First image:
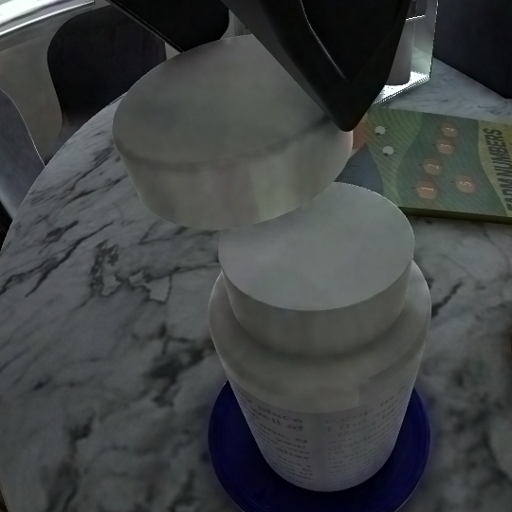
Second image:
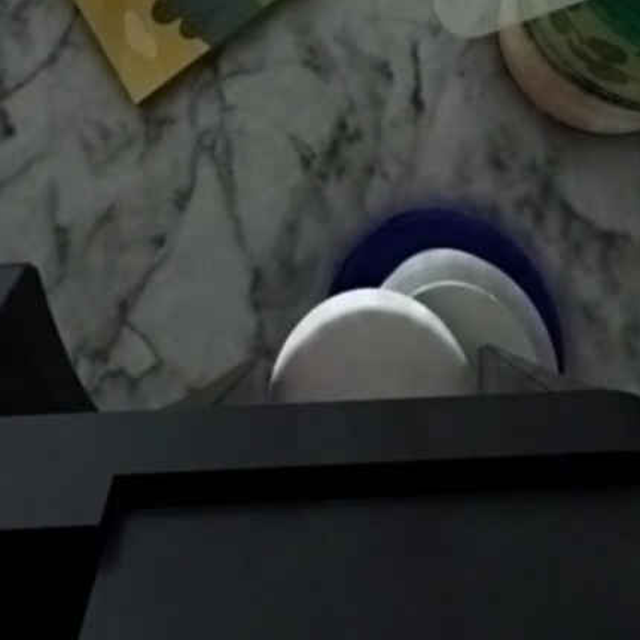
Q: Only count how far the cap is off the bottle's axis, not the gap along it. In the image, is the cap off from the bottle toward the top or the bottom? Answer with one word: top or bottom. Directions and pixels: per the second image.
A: bottom
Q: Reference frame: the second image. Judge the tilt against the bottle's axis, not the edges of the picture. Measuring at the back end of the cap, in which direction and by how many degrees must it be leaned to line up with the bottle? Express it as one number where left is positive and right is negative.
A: +7°
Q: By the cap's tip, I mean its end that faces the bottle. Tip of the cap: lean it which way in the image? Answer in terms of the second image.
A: Right
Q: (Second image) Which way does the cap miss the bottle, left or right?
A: left
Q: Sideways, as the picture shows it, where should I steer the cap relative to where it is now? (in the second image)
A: Further right
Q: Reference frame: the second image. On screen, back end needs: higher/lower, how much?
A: Higher, 9°
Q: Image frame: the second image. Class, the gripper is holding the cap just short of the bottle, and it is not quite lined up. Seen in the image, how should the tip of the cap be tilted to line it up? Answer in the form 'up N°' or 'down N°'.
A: down 9°
